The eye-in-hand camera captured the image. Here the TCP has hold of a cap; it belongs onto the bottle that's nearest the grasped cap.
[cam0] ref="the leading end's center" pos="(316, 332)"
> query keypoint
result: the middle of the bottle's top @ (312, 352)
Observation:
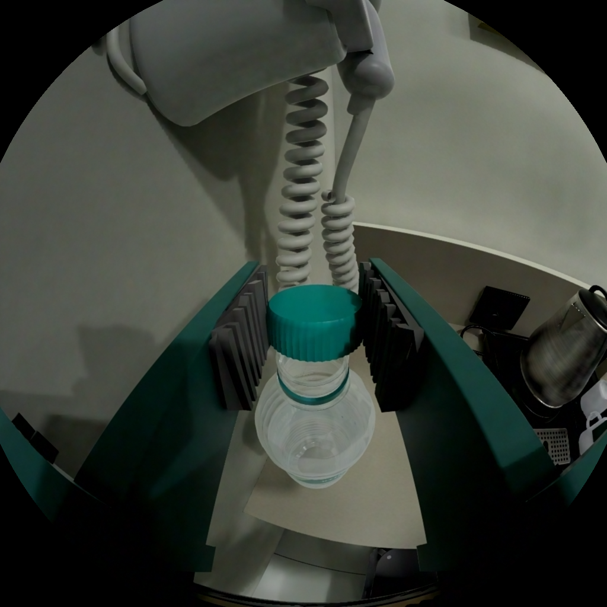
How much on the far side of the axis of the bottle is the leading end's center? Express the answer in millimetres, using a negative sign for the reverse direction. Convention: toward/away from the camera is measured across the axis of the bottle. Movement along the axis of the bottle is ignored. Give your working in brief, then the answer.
Leading end at (316, 332), bottle at (312, 352)
Gap along the axis ≈ 11.9 mm
Pushed straight on, it lands at (316, 353)
Its miss has a component of 0.9 px closer to the camera
Scale that way ≈ 2.13 px/mm
Offset = 0.9 / 2.13 = 0.4 mm
Answer: -0.4
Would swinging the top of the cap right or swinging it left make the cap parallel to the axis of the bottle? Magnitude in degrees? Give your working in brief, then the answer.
Leading end at (316, 332)
10 mm back along its center line: (315, 305)
If it were straight, that would be at (315, 311)
The difference has a component of 0.5 px right
At about 3.21 px/mm, that's 0.5 / 3.21 = 0.2 mm
Its top leans asin(0.2 / 10) = 1° that way, so its leading end points left
Answer: 1 degree left
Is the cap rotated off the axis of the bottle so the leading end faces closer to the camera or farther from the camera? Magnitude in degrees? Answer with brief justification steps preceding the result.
If it were straight, the cap would be seen about 41° from end-on
It's seen about 59° from end-on
Its top leans 59 - 41 = 18° farther from the camera, so its leading end points closer to the camera
Answer: 18 degrees closer
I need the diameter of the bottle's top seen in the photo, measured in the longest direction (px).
74
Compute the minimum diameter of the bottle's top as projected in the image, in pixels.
59
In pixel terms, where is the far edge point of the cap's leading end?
(314, 311)
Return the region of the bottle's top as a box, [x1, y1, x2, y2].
[275, 325, 349, 385]
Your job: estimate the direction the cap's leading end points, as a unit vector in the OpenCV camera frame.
[0.04, 0.91, 0.41]
